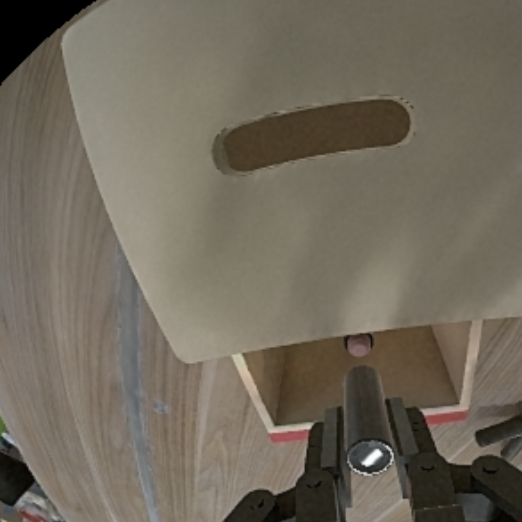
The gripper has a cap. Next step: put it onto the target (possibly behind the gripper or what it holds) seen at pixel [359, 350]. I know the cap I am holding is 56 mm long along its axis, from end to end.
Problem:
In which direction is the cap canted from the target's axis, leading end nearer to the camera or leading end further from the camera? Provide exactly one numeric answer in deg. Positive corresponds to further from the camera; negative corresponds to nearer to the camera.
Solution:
14
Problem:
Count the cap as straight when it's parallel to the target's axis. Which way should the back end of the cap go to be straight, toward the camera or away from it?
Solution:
Away from the camera, by 14°.
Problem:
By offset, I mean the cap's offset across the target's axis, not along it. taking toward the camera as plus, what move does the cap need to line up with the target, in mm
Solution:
+10 mm
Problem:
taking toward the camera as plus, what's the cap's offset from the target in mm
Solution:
-10 mm
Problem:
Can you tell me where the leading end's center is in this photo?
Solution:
(362, 382)
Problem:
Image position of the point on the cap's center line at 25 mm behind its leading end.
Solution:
(365, 410)
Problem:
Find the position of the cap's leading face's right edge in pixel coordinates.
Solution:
(380, 380)
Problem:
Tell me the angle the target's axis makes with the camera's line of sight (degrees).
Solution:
37
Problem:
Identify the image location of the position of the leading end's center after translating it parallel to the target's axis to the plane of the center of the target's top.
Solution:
(360, 366)
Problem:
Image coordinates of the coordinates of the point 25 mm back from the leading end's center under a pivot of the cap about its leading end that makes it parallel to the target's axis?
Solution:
(365, 420)
